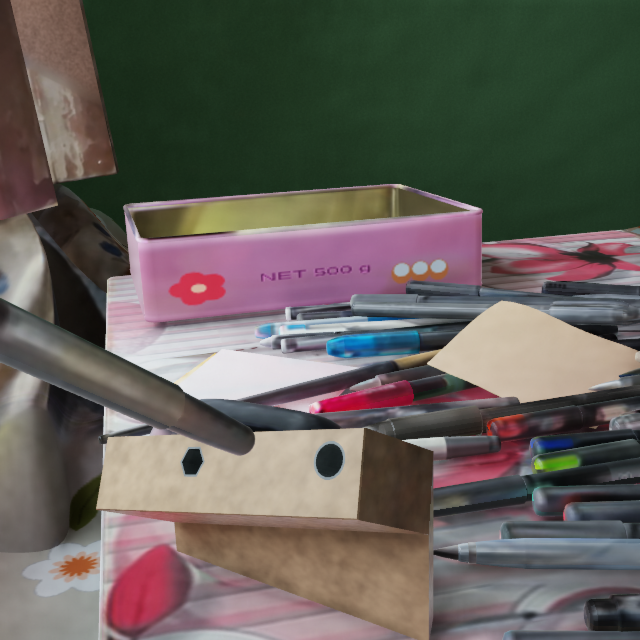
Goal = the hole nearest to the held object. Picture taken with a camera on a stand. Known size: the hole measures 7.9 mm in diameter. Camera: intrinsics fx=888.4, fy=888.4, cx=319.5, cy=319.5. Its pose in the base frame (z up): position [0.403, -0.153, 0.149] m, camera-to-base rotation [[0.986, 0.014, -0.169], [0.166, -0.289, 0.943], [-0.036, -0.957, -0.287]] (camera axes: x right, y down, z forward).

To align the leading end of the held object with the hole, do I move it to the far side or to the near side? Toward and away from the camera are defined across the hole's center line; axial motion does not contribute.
near side
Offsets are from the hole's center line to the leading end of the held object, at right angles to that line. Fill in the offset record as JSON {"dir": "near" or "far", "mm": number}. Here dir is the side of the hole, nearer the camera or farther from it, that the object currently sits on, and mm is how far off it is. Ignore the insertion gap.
{"dir": "far", "mm": 3.0}
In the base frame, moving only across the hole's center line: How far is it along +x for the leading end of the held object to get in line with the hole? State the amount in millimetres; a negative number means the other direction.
2.9
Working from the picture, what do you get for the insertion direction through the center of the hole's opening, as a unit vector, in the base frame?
[0.47, 0.72, -0.51]
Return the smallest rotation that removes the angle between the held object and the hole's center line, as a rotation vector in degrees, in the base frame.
[4, -4, -2]
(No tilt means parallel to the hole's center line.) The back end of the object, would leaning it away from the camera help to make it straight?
Yes
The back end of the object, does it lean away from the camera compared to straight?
No
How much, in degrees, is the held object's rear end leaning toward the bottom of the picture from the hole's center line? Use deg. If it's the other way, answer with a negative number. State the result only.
-6
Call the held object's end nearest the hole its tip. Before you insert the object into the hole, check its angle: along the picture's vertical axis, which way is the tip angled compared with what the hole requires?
Down
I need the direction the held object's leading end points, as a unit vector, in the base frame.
[0.40, 0.70, -0.60]
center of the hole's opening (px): (329, 460)
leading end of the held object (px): (245, 442)
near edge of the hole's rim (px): (342, 464)
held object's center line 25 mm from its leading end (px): (169, 407)
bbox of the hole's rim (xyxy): [315, 443, 343, 477]
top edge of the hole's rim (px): (333, 443)
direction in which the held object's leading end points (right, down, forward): [0.53, 0.38, 0.76]
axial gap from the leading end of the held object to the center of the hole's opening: 26.1 mm
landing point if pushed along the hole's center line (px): (318, 462)
